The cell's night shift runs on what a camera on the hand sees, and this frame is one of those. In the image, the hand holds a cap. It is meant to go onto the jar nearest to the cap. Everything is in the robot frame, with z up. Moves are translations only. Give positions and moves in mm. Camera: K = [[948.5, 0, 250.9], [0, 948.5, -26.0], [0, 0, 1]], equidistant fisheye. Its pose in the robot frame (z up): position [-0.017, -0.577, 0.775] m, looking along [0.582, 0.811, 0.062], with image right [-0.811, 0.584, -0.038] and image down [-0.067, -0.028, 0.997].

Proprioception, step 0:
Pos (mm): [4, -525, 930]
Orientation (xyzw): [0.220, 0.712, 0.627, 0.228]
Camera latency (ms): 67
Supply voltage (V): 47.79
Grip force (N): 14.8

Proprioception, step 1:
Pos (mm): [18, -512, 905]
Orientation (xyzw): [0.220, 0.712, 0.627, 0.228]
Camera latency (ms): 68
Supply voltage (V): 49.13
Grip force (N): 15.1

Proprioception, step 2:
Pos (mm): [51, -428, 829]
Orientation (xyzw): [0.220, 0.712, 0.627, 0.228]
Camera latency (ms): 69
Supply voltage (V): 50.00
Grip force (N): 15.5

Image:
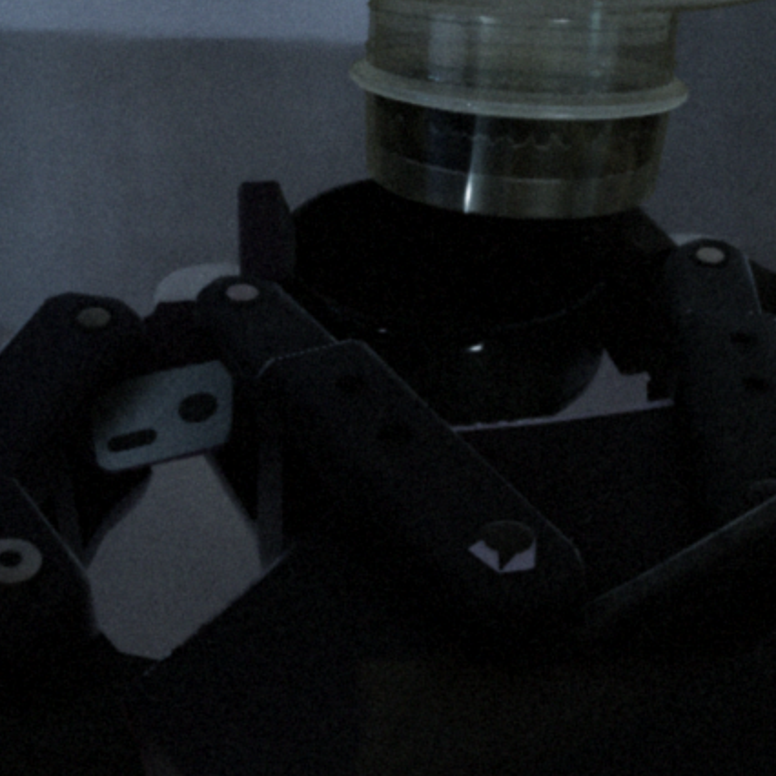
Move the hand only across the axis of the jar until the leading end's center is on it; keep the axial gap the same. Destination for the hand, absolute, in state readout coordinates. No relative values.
[46, -414, 829]
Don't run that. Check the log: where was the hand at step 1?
[18, -512, 905]
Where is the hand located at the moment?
[51, -428, 829]
